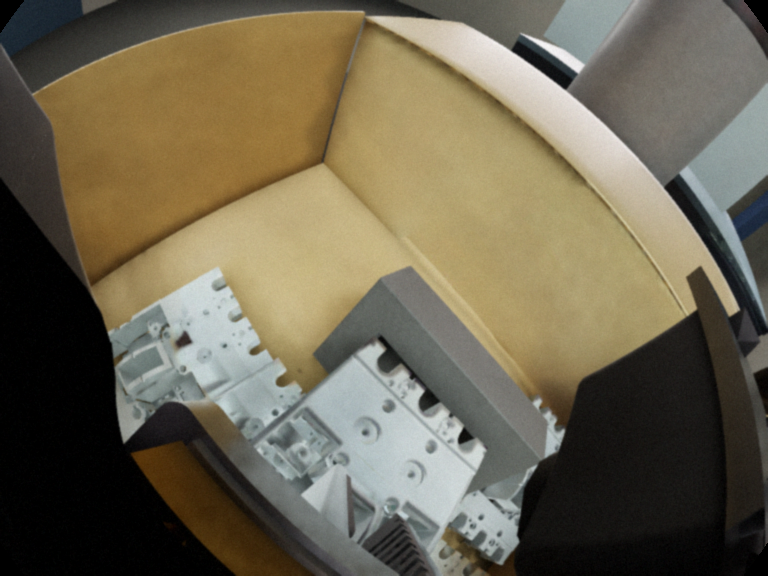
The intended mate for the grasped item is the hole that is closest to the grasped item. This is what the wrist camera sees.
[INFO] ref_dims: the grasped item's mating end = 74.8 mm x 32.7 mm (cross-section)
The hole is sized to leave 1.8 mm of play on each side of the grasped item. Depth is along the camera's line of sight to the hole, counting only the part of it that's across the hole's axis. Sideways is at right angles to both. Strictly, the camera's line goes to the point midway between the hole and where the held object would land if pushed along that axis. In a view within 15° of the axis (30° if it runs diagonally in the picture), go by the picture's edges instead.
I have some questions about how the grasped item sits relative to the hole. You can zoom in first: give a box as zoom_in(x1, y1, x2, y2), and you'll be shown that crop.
zoom_in(220, 190, 570, 540)
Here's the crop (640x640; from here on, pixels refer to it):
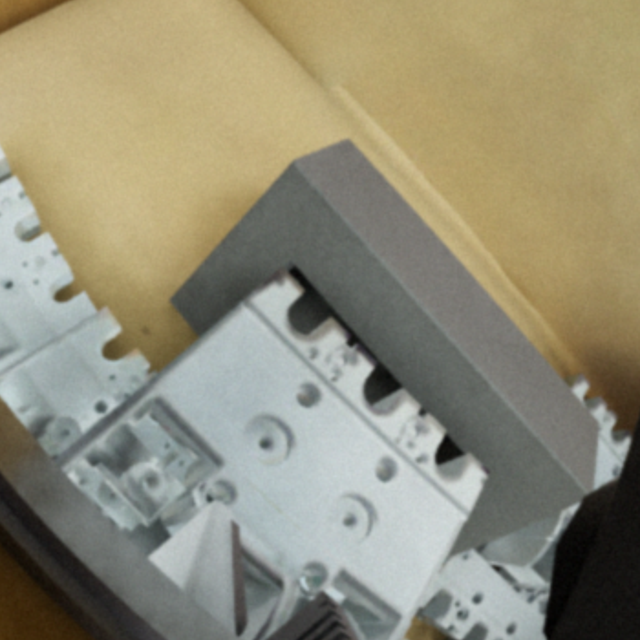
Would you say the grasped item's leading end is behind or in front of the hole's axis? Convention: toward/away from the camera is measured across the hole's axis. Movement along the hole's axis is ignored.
in front
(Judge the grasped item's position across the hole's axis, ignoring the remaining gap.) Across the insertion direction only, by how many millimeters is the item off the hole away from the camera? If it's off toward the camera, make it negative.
-13.8 mm
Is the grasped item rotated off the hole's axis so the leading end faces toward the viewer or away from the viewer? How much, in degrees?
toward, 12°
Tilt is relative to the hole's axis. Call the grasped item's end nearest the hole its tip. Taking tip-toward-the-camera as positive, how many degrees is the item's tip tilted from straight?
12 degrees
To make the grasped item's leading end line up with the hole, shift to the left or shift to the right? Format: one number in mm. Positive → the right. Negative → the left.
-3.3
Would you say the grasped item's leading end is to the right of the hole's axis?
yes
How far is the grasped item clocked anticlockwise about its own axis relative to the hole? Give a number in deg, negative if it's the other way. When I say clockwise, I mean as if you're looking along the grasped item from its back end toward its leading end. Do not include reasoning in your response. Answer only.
1
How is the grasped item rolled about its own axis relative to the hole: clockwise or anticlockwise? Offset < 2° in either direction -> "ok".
ok
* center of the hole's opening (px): [342, 393]
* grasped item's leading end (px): [353, 397]
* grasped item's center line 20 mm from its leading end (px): [313, 449]
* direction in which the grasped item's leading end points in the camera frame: [0.54, -0.38, 0.75]
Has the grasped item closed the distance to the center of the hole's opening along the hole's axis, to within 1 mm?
no
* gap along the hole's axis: 14.4 mm
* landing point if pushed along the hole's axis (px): [373, 371]
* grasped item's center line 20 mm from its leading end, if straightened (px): [319, 440]
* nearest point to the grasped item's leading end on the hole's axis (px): [320, 419]
